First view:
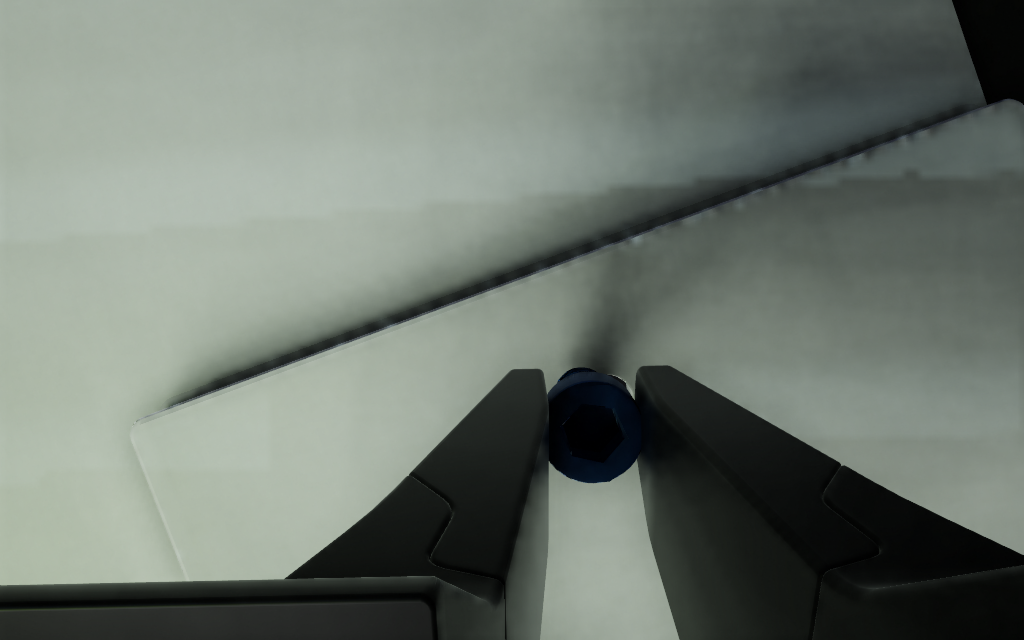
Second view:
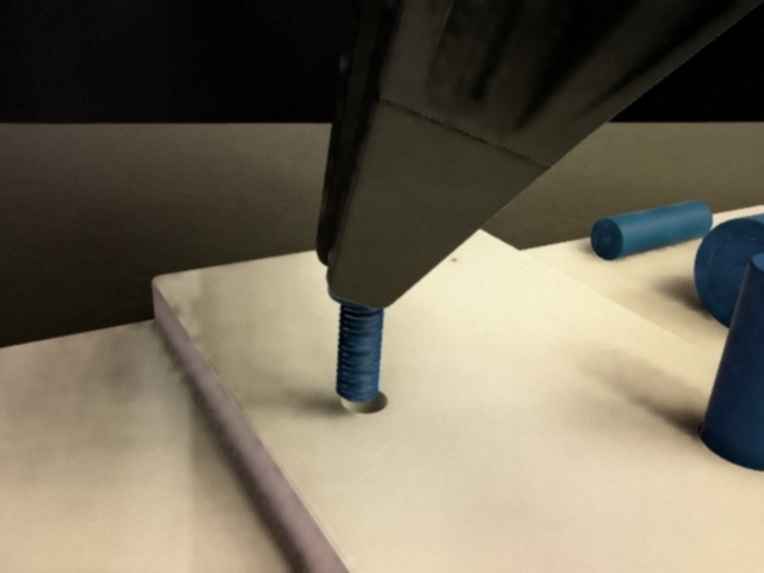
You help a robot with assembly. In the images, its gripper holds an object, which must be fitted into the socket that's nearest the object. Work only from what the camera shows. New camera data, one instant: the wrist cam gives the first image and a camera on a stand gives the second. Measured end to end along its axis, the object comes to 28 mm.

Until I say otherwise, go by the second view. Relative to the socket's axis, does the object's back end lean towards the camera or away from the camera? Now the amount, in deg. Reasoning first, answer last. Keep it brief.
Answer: If it were straight, the object would be seen about 57° from end-on
It's seen about 58° from end-on
Its back end leans 58 - 57 = 1° away from the camera, so its leading end points towards the camera
Final answer: Away, 1°

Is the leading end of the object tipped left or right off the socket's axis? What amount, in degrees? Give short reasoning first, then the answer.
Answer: Leading end at [356, 391]
10 mm back along its center line: [359, 345]
If it were straight, that would be at [358, 345]
The difference has a component of 0.8 px right
At about 5.43 px/mm, that's 0.8 / 5.43 = 0.1 mm
Its back end leans asin(0.1 / 10) = 1° that way, so its leading end points left
Final answer: Left, 1°

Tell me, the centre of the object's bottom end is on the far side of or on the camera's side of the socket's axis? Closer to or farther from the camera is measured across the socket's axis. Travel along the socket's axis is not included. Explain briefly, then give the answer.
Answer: Leading end at [356, 391], socket at [364, 399]
Gap along the axis ≈ 4.6 mm
Pushed straight in, it lands at [355, 411]
Its miss has a component of 12.6 px towards the camera
Scale that way ≈ 2.92 px/mm
Offset = 12.6 / 2.92 = 4.3 mm
Final answer: Camera's side

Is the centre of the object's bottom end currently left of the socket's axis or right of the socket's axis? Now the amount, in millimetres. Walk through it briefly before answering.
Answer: Leading end at [356, 391], socket at [364, 399]
Gap along the axis ≈ 4.6 mm
Pushed straight in, it lands at [355, 411]
Its miss has a component of 7.9 px left
Scale that way ≈ 5.13 px/mm
Offset = 7.9 / 5.13 = 1.5 mm
Final answer: Left, 1.5 mm
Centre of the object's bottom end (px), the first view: [581, 393]
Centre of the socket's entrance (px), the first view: [605, 402]
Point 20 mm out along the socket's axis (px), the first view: [614, 426]
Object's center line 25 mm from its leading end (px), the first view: [590, 427]
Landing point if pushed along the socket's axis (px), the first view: [580, 388]
